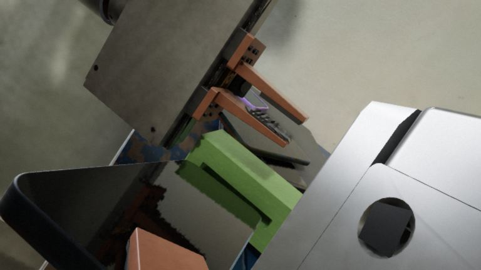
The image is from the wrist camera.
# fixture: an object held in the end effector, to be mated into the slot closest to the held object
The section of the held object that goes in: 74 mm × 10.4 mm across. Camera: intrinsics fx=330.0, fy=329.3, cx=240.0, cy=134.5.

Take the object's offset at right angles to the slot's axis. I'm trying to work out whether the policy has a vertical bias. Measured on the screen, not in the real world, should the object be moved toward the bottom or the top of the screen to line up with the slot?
Bottom
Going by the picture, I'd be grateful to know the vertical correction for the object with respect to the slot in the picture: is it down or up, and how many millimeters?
Down, 7 mm
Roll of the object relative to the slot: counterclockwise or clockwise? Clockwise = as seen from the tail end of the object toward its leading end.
counterclockwise
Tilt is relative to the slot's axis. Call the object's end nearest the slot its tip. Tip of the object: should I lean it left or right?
Right.
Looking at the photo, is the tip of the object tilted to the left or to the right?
To the left.
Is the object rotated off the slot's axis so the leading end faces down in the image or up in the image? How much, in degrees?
10° down
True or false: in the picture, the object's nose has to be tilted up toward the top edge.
True
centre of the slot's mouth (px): (233, 195)
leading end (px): (221, 192)
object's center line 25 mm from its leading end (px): (213, 196)
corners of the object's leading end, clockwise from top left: (194, 162), (257, 211), (250, 222), (187, 173)
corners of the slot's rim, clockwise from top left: (203, 161), (272, 220), (264, 230), (196, 171)
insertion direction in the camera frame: [0.34, -0.12, 0.93]
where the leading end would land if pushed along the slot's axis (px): (228, 186)
